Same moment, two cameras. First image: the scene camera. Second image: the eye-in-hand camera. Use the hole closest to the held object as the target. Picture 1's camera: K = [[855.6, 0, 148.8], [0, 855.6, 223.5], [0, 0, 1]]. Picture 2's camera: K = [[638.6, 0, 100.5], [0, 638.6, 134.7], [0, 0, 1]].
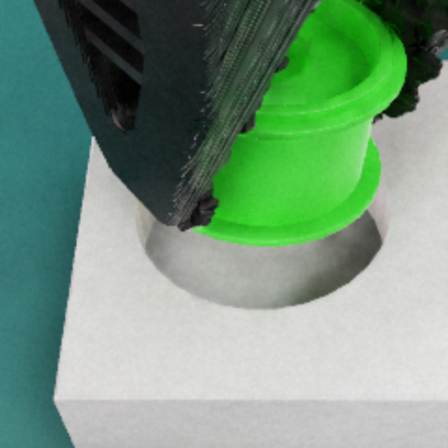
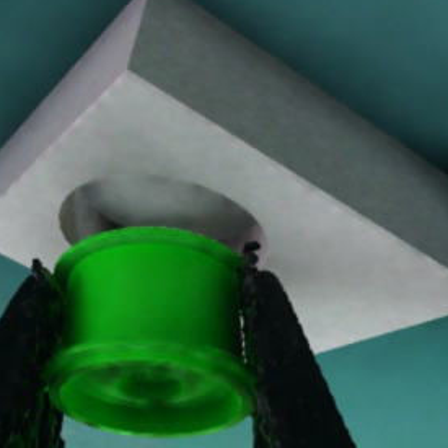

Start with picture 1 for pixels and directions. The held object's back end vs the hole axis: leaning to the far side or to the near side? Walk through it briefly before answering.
If it were straight, the held object would be seen about 42° from end-on
It's seen about 49° from end-on
Its back end leans 49 - 42 = 7° to the far side, so its leading end points to the near side
Answer: far side
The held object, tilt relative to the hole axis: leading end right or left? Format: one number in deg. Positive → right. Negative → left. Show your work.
Leading end at (256, 167)
10 mm back along its center line: (262, 112)
If it were straight, that would be at (254, 118)
The difference has a component of 7.8 px right
At about 7.42 px/mm, that's 7.8 / 7.42 = 1.1 mm
Its back end leans asin(1.1 / 10) = 6° that way, so its leading end points left
Answer: -6
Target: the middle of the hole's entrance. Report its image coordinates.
(259, 202)
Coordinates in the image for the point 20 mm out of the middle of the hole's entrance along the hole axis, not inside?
(256, 106)
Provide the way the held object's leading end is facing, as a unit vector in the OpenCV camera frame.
[0.01, 0.70, 0.71]
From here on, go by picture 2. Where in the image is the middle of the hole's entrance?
(160, 239)
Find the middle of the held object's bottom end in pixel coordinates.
(152, 276)
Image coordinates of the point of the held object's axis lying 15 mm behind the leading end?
(150, 360)
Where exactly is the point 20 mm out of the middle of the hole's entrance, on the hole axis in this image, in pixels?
(140, 343)
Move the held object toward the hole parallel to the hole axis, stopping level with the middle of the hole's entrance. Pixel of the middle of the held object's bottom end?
(159, 238)
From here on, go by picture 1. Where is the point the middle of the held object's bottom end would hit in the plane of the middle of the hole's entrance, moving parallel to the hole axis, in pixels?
(258, 202)
